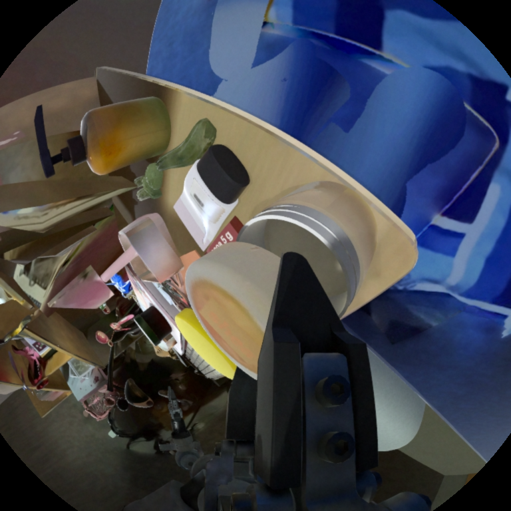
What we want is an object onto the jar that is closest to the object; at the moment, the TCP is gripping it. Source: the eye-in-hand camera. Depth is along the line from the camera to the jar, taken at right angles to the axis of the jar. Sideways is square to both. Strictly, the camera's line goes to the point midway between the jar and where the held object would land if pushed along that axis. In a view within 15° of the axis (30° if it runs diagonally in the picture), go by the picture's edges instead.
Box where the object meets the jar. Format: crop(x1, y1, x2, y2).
crop(140, 120, 400, 380)
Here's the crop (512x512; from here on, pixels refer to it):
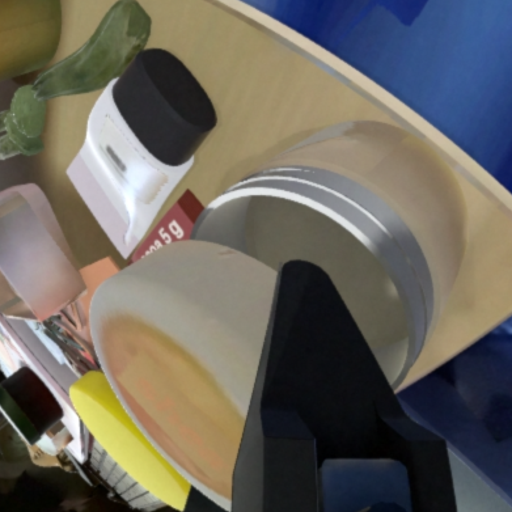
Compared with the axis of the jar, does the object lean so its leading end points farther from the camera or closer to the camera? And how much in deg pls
farther, 1°
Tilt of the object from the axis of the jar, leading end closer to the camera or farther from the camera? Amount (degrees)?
farther, 1°
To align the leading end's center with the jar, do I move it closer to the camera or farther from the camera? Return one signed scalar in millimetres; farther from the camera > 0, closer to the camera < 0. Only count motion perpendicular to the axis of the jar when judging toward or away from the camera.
-6.6
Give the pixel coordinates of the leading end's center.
[243, 383]
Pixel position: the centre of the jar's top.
[287, 312]
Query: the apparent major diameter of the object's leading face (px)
312 px
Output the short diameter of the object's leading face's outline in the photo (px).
167 px
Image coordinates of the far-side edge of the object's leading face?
[202, 423]
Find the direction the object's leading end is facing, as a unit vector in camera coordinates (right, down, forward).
[0.65, -0.46, 0.61]
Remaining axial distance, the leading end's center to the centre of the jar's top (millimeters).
17.8 mm
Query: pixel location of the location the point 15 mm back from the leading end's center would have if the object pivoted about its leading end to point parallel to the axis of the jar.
[199, 429]
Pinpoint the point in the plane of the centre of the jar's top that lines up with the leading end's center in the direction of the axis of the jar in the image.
[286, 335]
